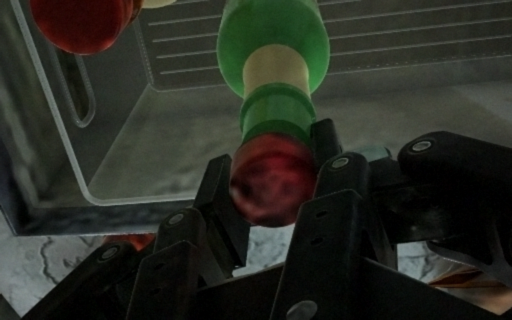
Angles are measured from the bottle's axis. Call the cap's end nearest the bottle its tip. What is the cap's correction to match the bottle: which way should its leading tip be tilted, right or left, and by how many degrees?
Right, 4 degrees
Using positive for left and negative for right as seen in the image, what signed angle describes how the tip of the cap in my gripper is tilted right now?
4°
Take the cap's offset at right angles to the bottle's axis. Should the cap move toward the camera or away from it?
toward
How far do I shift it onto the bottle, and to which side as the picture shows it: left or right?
1 mm to the right
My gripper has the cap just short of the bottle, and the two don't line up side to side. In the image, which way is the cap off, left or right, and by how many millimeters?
Left, 1 mm
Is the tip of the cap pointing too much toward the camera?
No
